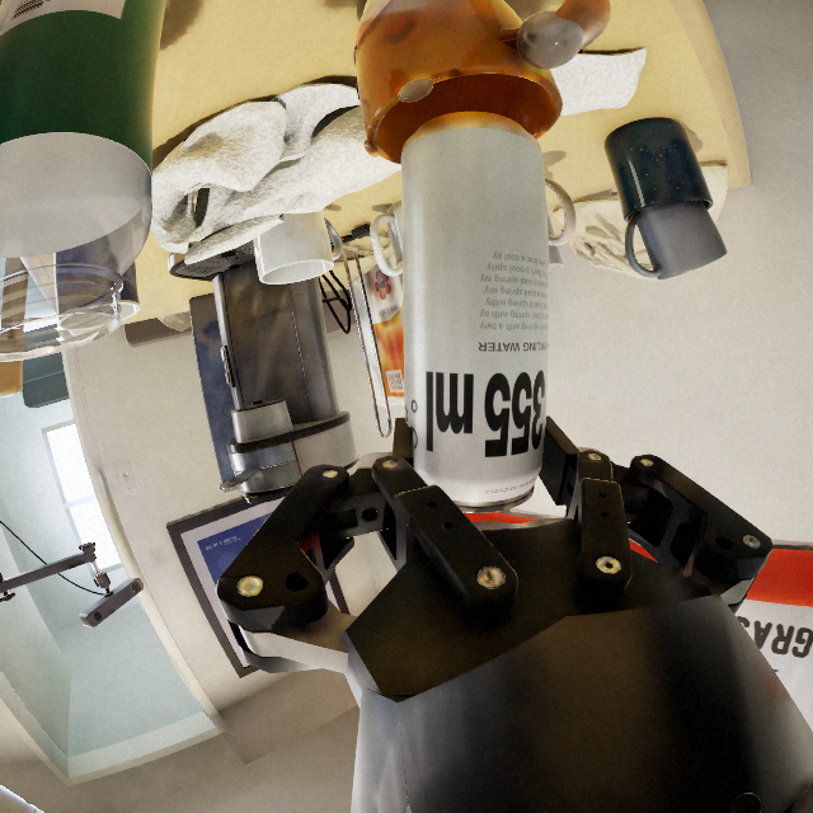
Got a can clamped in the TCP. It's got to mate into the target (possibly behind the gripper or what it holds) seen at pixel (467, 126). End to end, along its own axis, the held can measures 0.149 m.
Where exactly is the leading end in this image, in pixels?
(470,136)
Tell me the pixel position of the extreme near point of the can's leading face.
(462,109)
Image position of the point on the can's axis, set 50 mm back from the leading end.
(475,247)
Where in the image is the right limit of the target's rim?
(554,109)
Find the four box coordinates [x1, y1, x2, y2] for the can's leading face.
[414, 109, 527, 157]
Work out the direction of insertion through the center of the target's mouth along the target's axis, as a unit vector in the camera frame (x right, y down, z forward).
[-0.21, -0.97, -0.14]
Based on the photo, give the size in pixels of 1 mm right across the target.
2.3
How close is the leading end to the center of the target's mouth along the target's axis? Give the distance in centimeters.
0.78 cm
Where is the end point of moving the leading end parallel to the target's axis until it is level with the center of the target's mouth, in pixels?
(466,121)
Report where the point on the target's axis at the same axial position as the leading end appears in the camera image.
(471,141)
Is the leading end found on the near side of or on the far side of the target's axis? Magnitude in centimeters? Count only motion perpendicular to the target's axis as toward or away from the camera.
near side, 0.49 cm
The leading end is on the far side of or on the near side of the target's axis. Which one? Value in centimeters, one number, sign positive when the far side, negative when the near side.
-0.49
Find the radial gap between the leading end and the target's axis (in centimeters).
0.49 cm
